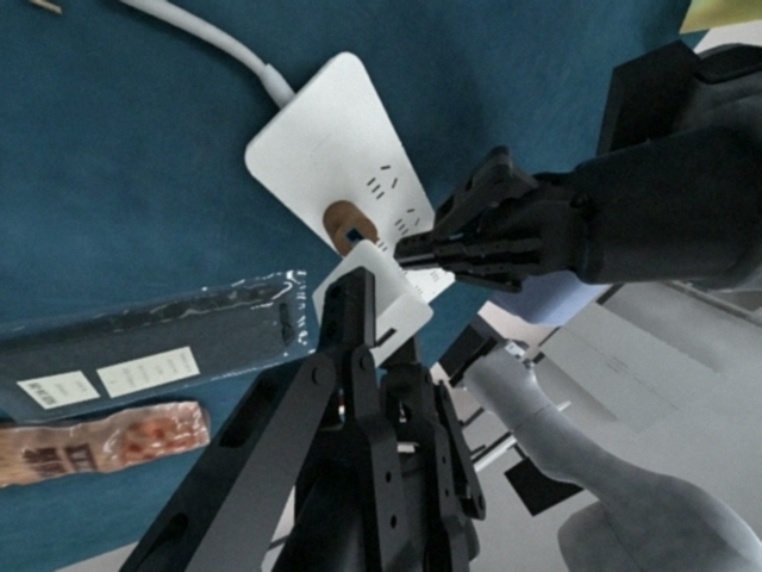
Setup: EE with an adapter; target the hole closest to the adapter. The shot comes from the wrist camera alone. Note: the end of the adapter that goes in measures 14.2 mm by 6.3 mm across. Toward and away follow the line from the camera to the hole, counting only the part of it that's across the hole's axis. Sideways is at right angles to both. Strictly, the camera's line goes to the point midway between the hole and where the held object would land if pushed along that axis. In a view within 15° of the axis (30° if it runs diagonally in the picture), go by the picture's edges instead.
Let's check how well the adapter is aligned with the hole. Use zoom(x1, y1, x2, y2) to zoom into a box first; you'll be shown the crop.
zoom(300, 200, 420, 320)
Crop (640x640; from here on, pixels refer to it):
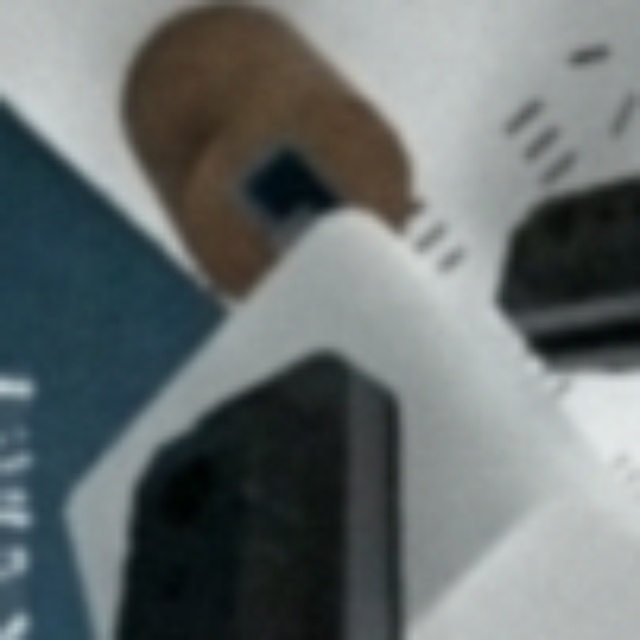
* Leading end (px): (325, 251)
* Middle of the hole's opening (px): (303, 211)
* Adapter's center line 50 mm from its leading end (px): (494, 504)
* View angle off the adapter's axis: 34°
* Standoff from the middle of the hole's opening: 6.5 mm
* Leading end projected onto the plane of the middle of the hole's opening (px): (308, 227)

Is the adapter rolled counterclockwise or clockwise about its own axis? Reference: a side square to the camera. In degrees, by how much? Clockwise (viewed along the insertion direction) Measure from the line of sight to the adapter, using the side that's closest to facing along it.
Counterclockwise, 16°

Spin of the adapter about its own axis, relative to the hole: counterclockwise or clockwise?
Counterclockwise

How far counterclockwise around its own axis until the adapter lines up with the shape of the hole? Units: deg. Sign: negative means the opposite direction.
-8

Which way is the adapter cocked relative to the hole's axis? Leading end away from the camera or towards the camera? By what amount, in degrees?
0°

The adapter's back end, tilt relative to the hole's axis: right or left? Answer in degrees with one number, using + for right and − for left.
-2

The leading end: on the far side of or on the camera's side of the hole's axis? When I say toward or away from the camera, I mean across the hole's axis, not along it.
Far side

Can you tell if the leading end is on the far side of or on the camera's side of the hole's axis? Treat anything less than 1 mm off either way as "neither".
Far side
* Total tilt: 2°
